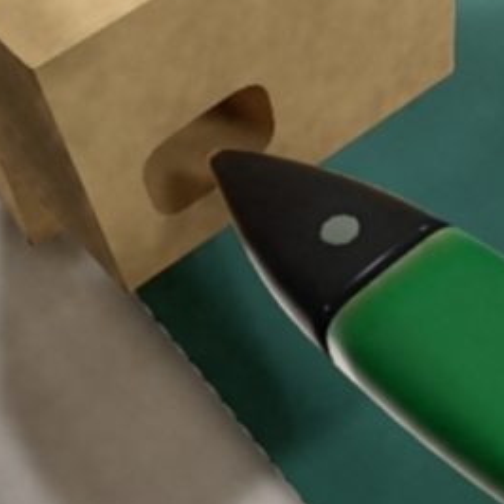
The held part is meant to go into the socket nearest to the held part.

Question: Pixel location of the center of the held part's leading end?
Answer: (214, 159)
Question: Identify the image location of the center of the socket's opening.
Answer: (211, 151)
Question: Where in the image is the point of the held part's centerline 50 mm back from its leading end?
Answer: (470, 352)
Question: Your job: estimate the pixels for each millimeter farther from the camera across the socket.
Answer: 4.8
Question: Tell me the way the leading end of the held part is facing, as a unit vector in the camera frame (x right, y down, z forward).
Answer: [-0.60, -0.56, 0.57]
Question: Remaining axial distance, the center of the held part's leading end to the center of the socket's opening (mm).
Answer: 1.4 mm
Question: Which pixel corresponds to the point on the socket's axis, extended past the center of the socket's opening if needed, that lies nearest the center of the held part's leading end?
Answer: (217, 156)
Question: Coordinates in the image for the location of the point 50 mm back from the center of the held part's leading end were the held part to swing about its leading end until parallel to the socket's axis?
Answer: (468, 385)
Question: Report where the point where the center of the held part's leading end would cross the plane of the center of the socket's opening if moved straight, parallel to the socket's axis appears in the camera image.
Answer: (208, 154)
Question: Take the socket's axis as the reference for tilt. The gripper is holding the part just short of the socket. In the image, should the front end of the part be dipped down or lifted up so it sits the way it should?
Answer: up
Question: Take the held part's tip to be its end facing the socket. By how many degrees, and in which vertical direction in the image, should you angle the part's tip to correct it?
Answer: 3° up
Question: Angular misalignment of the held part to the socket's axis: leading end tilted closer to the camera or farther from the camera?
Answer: Farther
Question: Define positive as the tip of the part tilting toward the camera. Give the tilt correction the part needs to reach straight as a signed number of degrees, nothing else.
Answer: 6
